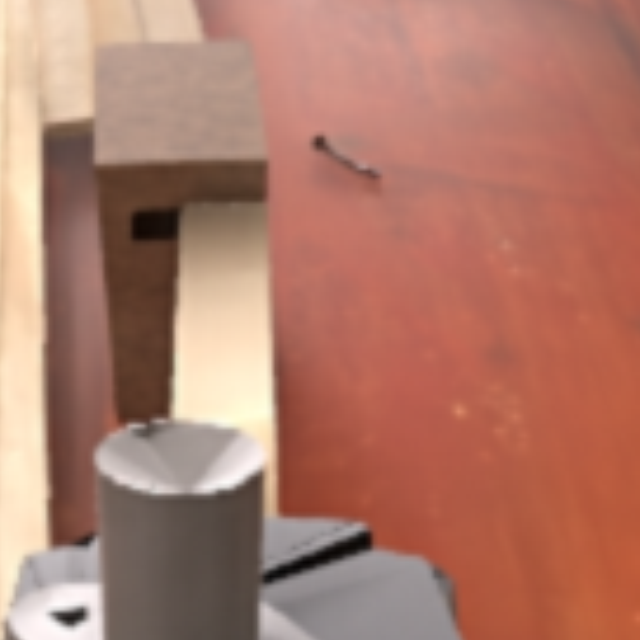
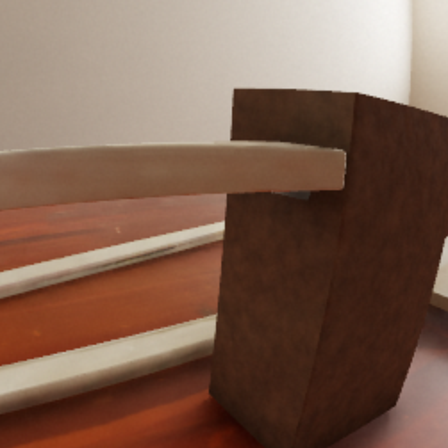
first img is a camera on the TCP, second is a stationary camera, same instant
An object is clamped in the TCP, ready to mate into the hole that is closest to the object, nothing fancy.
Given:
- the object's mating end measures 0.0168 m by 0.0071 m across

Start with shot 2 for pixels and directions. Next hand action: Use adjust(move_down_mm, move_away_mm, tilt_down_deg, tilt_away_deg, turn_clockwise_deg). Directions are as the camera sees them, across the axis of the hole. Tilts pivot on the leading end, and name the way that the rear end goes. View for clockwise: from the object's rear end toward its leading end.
adjust(1.5, 9.3, 1, -3, 2)
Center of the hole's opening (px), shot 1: (178, 224)
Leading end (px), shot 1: (224, 212)
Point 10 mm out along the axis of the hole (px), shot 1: (180, 257)
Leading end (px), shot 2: (311, 164)
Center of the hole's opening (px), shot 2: (276, 172)
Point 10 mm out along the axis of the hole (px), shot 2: (234, 173)
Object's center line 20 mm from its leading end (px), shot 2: (210, 162)
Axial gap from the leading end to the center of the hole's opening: 0.3 mm
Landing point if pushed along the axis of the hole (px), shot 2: (312, 164)
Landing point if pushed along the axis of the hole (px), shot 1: (224, 211)
